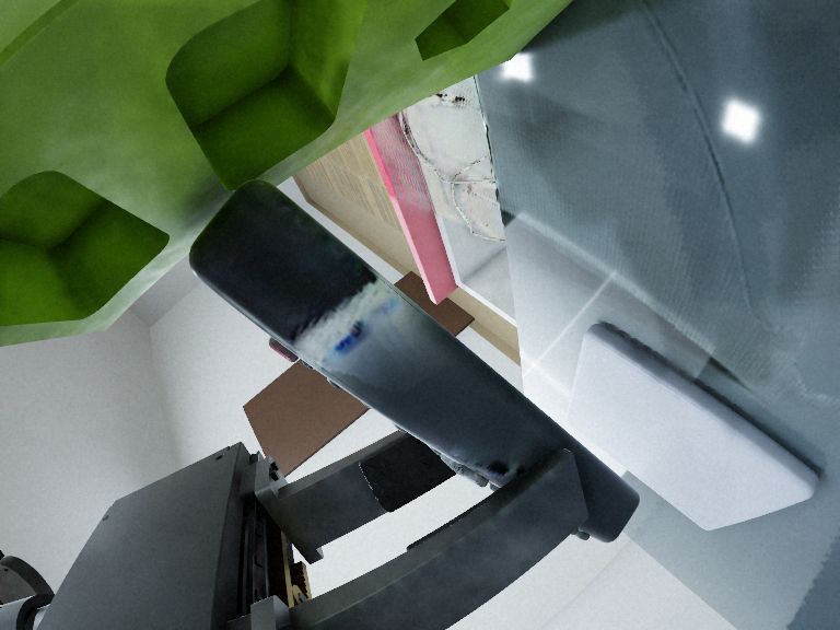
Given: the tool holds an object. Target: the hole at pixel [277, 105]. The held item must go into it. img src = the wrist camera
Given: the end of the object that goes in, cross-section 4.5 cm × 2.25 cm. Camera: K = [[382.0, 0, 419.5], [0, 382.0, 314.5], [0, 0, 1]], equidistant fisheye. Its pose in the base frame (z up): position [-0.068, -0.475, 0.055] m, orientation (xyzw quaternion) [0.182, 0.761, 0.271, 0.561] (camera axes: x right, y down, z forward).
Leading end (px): (227, 229)
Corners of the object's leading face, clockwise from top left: (248, 169), (258, 213), (215, 267), (179, 254)
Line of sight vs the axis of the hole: 64 deg
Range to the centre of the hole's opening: 6.4 cm
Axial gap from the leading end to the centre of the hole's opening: 3.1 mm
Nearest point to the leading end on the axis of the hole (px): (287, 118)
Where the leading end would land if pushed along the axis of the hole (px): (220, 218)
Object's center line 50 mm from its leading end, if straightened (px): (356, 397)
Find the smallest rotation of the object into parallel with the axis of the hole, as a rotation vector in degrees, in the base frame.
[14, 0, 4]
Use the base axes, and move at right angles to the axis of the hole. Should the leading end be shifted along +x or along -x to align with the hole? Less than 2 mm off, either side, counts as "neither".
-x
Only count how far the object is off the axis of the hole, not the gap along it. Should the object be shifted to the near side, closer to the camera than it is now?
Yes
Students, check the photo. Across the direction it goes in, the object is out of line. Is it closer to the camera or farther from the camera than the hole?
Farther
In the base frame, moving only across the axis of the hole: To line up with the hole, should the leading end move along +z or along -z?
-z
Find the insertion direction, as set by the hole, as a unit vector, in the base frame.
[0.00, -1.00, 0.00]
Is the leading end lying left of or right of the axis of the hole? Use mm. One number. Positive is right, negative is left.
-20.7
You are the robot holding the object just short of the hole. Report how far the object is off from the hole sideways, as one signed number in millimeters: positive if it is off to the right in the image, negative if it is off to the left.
-20.7 mm
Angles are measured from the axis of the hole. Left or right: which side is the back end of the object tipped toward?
Right
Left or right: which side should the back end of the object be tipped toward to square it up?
Left
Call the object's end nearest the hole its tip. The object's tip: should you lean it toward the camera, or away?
away
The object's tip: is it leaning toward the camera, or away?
toward
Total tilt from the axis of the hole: 15 deg
